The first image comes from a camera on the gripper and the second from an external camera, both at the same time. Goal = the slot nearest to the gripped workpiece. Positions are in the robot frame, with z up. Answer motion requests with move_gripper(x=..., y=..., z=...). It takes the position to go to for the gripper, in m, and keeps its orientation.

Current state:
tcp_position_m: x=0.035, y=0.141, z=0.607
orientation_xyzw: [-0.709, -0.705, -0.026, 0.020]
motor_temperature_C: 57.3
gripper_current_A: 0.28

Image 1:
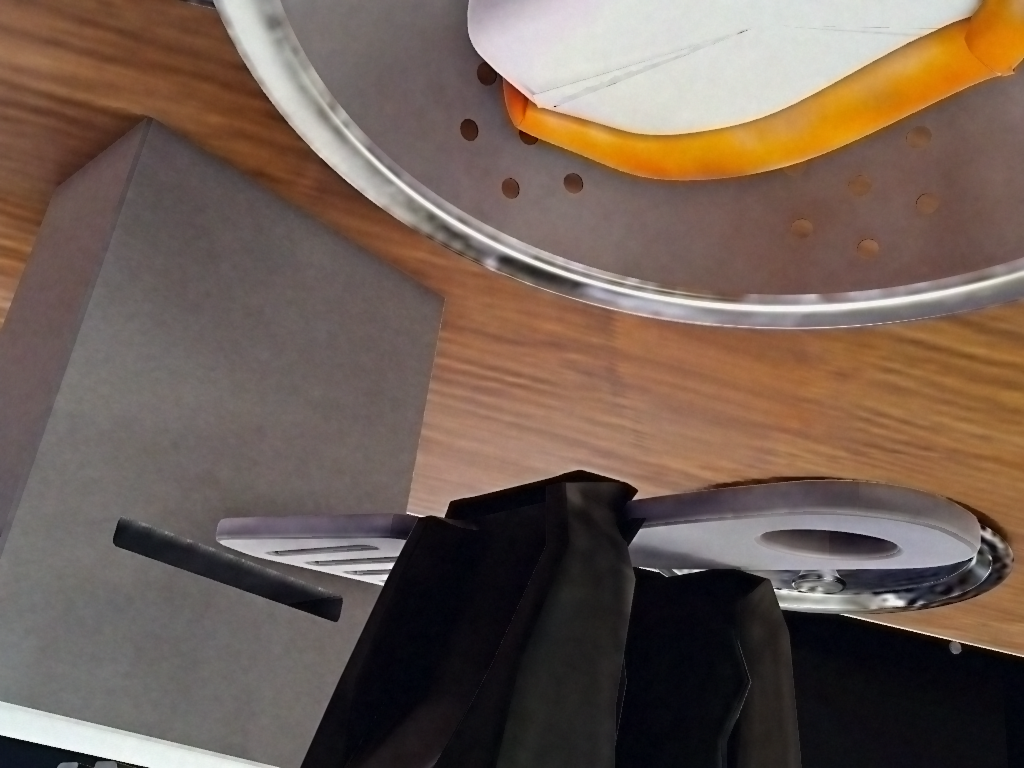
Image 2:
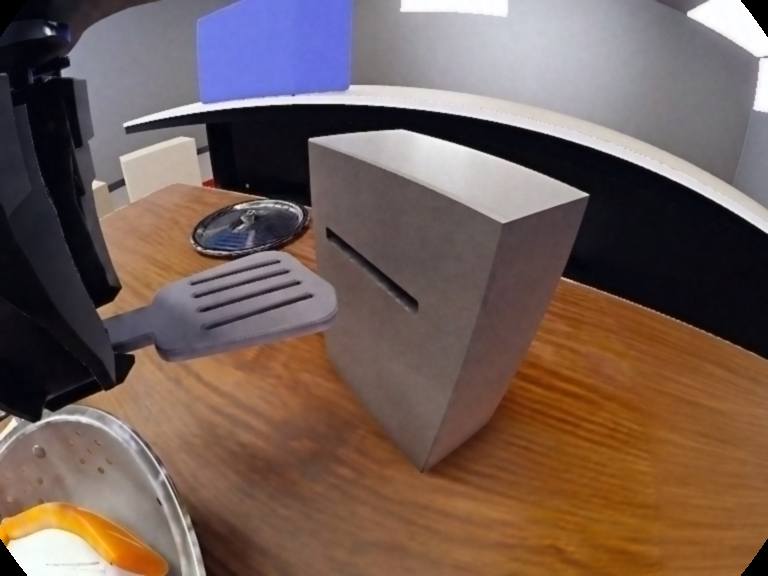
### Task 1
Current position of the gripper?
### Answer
x=0.035, y=0.141, z=0.607
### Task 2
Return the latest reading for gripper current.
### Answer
0.28 A
